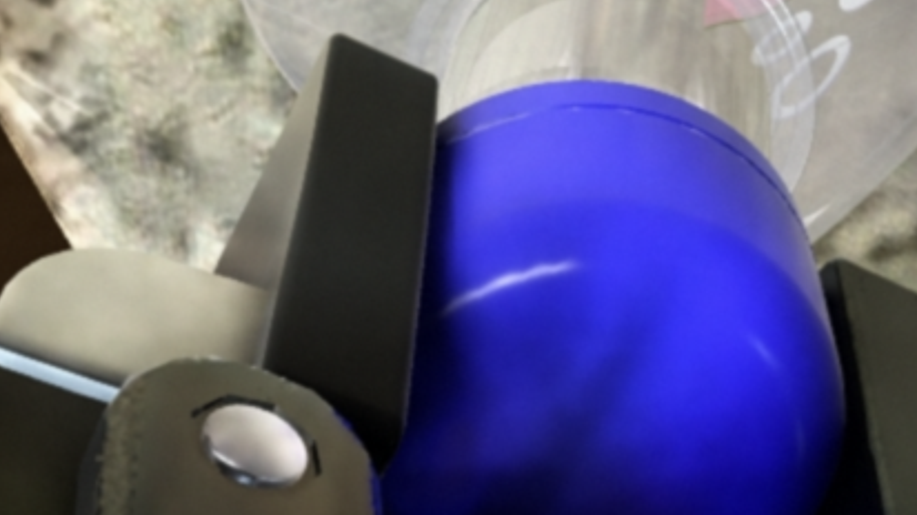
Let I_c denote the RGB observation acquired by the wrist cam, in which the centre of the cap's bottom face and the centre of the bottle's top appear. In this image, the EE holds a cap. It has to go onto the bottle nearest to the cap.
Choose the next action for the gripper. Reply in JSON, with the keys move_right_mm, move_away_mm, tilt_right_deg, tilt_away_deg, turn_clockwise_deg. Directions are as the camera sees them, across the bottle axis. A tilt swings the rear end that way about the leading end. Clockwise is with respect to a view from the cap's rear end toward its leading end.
{"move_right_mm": -0.2, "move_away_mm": -0.4, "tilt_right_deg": -7, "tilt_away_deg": 2, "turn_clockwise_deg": 0}
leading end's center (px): [579, 295]
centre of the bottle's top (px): [586, 237]
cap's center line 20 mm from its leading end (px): [595, 468]
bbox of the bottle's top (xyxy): [402, 65, 773, 392]
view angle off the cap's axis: 29°
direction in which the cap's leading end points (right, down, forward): [-0.08, -0.48, 0.87]
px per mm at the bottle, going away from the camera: 12.9
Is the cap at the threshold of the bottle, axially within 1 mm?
no
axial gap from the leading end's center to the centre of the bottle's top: 7.3 mm
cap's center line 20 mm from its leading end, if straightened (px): [550, 472]
